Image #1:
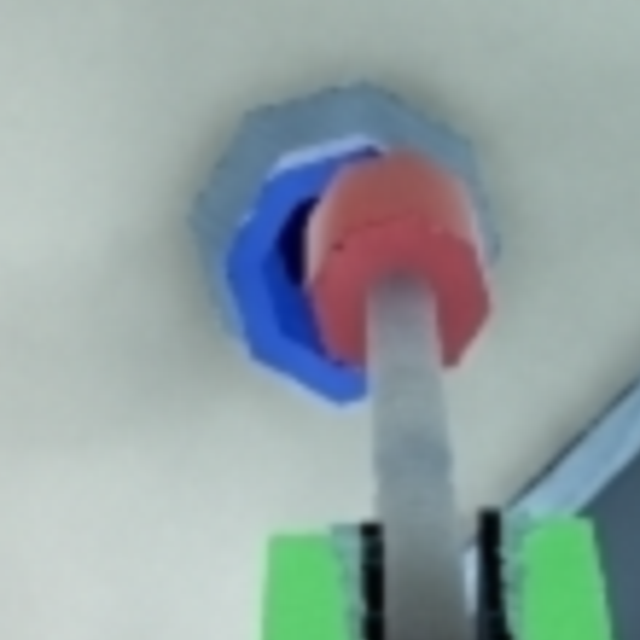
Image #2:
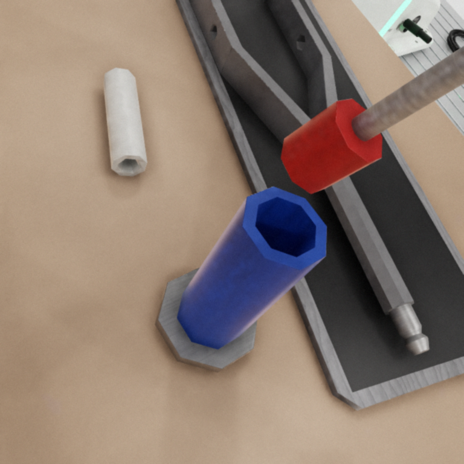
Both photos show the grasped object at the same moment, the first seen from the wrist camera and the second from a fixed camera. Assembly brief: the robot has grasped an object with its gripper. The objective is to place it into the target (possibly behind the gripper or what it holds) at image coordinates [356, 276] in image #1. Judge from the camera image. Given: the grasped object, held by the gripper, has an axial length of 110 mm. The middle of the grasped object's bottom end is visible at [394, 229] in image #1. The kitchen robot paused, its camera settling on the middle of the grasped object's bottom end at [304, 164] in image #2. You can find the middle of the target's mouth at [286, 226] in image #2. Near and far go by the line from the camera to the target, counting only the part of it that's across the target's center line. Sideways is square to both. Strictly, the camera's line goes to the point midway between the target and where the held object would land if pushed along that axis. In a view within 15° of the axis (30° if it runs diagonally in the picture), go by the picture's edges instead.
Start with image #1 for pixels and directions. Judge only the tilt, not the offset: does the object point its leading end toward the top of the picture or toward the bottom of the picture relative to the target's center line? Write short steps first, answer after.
Leading end at [394, 229]
50 mm back along its center line: [409, 423]
If it were straight, that would be at [415, 263]
The difference has a component of 162.5 px toward the bottom of the picture
At about 11.03 px/mm, that's 162.5 / 11.03 = 14.7 mm
Its rear end leans asin(14.7 / 50) = 17° that way, so its leading end points toward the top of the picture
Final answer: Up

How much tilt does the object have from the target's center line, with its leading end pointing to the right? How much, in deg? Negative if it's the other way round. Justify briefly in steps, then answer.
Leading end at [394, 229]
50 mm back along its center line: [409, 423]
If it were straight, that would be at [415, 263]
The difference has a component of 5.9 px to the left
At about 11.12 px/mm, that's 5.9 / 11.12 = 0.5 mm
Its rear end leans asin(0.5 / 50) = 1° that way, so its leading end points to the right
Final answer: 1

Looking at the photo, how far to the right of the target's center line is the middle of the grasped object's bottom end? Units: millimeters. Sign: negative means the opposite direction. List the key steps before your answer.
Leading end at [394, 229], target at [356, 276]
Gap along the axis ≈ 22.6 mm
Pushed straight in, it lands at [387, 217]
Its miss has a component of 32.0 px to the right
Scale that way ≈ 8.17 px/mm
Offset = 32.0 / 8.17 = 3.9 mm
Final answer: 3.9

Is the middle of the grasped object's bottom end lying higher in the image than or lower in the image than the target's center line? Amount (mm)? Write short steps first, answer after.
Leading end at [394, 229], target at [356, 276]
Gap along the axis ≈ 22.6 mm
Pushed straight in, it lands at [387, 217]
Its miss has a component of 58.0 px toward the top of the picture
Scale that way ≈ 8.09 px/mm
Offset = 58.0 / 8.09 = 7.2 mm
Final answer: 7.2 mm higher
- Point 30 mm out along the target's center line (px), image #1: [361, 299]
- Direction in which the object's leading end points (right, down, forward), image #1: [-0.13, -0.33, 0.93]
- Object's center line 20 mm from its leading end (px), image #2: [357, 131]
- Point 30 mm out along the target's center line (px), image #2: [334, 169]
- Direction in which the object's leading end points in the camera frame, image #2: [-0.59, 0.33, 0.74]
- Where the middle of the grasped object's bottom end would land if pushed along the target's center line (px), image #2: [272, 206]
